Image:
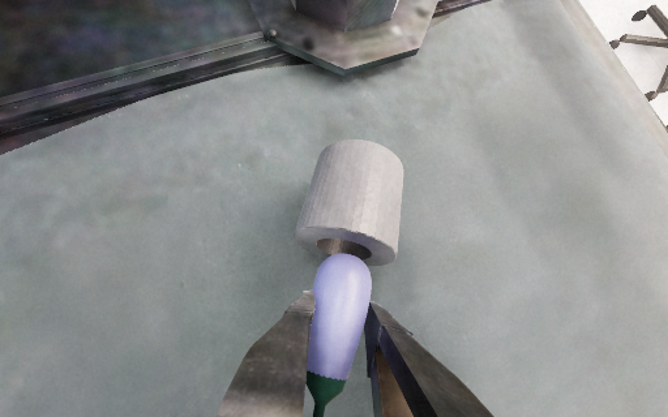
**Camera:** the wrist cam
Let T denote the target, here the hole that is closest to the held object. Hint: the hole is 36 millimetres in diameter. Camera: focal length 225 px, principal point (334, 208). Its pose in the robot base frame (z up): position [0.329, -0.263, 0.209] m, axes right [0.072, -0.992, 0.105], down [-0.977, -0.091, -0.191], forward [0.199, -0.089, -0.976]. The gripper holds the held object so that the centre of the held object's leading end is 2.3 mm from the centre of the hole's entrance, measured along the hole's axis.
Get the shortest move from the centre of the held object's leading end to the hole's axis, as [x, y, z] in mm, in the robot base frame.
[1.1, 3.6, 1.6]

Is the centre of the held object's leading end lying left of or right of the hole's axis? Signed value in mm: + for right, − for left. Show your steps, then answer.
Leading end at (347, 255), hole at (343, 249)
Gap along the axis ≈ 2.3 mm
Pushed straight in, it lands at (348, 252)
Its miss has a component of 5.4 px right
Scale that way ≈ 1.58 px/mm
Offset = 5.4 / 1.58 = 3.4 mm
Final answer: 3.4

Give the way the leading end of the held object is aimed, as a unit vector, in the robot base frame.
[0.95, -0.16, -0.28]

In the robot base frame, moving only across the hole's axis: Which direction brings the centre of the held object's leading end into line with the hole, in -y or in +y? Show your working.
Move right ≈ -3.4 mm, along [-0.13, -0.98, 0.15]
Move away from the camera ≈ -2.2 mm, along [-0.29, -0.11, -0.95]
y: -3.4 × -0.98 + -2.2 × -0.11 = 3.6 mm
Final answer: +y

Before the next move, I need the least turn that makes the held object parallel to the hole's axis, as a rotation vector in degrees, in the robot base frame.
[0, -1, 0]
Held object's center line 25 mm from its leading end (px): (340, 296)
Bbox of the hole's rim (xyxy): [315, 238, 372, 259]
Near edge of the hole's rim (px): (345, 239)
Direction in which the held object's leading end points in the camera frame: [0.20, -0.86, 0.47]
